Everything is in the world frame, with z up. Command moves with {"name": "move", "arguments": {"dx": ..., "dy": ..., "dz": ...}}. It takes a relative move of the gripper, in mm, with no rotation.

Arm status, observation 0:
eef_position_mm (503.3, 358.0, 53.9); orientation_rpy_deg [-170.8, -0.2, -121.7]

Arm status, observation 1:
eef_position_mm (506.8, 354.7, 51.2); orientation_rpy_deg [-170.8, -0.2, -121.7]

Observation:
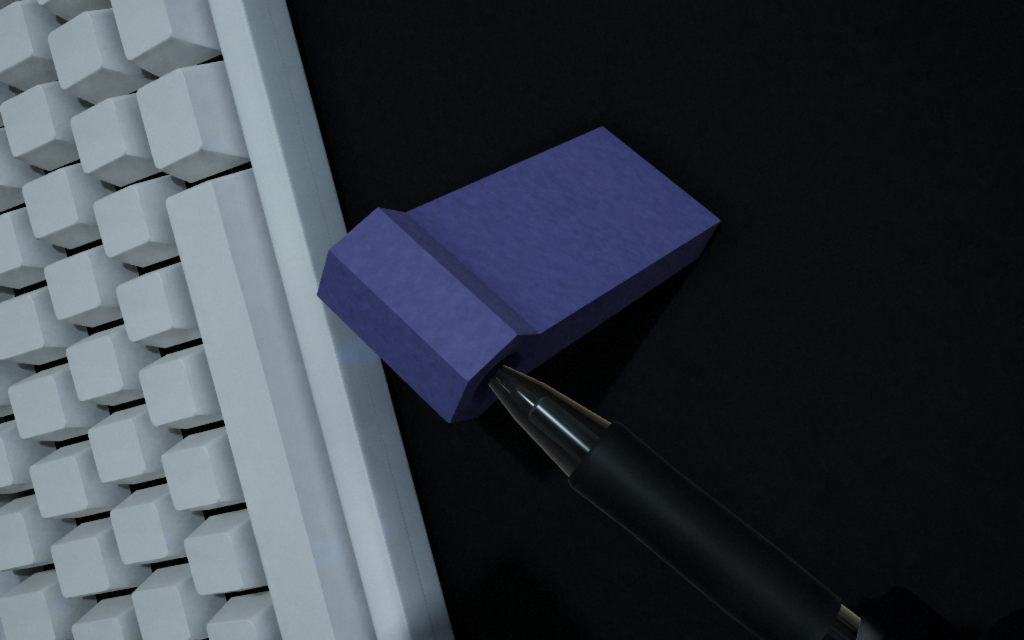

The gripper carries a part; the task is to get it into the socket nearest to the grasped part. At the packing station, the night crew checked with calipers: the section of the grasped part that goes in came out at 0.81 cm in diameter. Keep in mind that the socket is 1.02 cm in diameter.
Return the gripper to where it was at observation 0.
{"name": "move", "arguments": {"dx": -3.5, "dy": 3.3, "dz": 2.7}}

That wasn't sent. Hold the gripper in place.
{"name": "move", "arguments": {"dx": 0.0, "dy": 0.0, "dz": 0.0}}

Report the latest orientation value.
[-170.8, -0.2, -121.7]
